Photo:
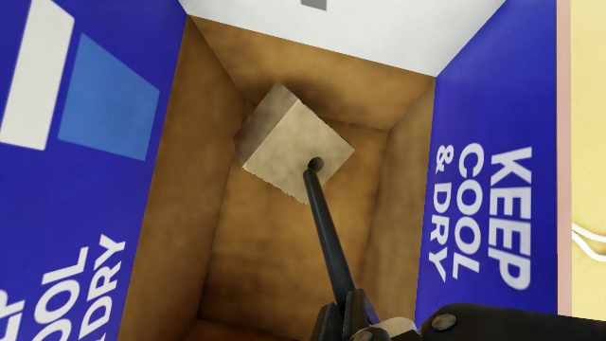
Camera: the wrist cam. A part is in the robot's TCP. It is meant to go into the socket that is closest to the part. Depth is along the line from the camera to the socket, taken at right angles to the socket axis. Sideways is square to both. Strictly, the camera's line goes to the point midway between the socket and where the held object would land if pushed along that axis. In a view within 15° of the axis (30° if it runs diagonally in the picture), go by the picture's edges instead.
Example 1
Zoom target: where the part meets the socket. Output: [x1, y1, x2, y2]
[270, 120, 370, 220]
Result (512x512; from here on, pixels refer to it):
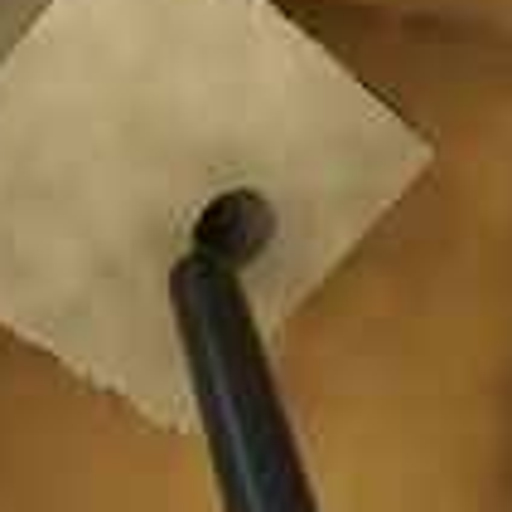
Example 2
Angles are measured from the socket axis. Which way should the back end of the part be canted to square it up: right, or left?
It should be canted right.
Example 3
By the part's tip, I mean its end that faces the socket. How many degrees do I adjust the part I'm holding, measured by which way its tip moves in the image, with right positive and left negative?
-11°
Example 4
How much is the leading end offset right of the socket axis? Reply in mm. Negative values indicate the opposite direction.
-7.1
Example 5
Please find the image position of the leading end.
(200, 272)
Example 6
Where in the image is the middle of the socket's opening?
(234, 230)
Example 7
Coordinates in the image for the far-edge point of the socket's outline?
(256, 259)
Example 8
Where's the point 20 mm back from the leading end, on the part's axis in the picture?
(228, 367)
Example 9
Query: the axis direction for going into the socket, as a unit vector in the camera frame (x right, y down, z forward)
[-0.34, -0.49, 0.81]
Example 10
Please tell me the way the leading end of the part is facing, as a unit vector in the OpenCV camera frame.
[-0.16, -0.57, 0.81]
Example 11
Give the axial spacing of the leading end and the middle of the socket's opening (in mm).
7.8
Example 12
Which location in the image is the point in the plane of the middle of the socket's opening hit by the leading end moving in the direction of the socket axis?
(180, 243)
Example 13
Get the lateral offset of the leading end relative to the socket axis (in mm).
8.1
